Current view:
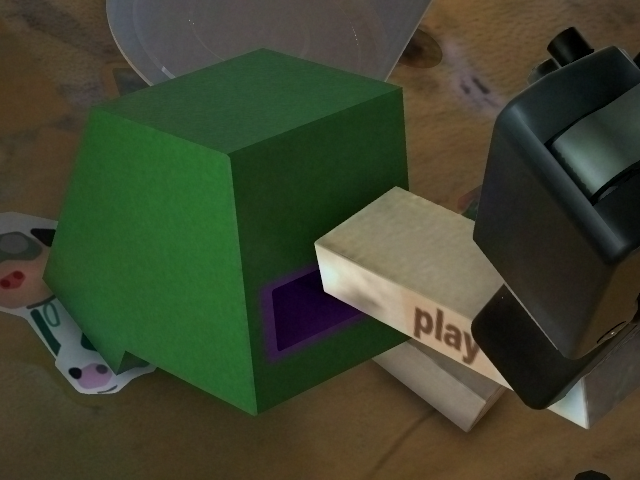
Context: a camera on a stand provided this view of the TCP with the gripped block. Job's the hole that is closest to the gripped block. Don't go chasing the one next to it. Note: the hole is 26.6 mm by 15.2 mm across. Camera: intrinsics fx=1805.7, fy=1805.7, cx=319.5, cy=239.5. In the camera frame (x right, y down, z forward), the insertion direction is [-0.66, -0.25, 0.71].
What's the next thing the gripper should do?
Tilt the gripped block's tail end 4 degrees toward the top of the picture and 4 degrees toward the viewer, pivoting on its leading end. Turn it 12 degrees clockwise, as seen from its tail end. Move the gripped block 16 mm toward the bottom of the picture and 5 mm away from the viewer. Then guide it straight in.
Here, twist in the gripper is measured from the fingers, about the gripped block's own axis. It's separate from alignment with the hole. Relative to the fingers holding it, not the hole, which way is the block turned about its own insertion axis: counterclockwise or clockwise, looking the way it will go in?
Counterclockwise
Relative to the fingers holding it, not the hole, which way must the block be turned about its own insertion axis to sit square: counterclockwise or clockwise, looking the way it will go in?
Clockwise
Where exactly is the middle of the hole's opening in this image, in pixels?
(320, 300)
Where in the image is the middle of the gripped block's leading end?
(359, 238)
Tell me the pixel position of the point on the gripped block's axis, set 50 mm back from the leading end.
(532, 322)
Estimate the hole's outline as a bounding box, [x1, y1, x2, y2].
[271, 250, 366, 352]
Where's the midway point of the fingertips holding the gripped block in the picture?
(557, 337)
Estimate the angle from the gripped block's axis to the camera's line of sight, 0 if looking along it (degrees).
50 degrees
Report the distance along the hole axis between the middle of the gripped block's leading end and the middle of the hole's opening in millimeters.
9 mm
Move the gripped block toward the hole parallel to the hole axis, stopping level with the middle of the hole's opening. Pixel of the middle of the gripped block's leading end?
(332, 227)
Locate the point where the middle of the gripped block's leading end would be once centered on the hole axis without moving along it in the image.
(346, 311)
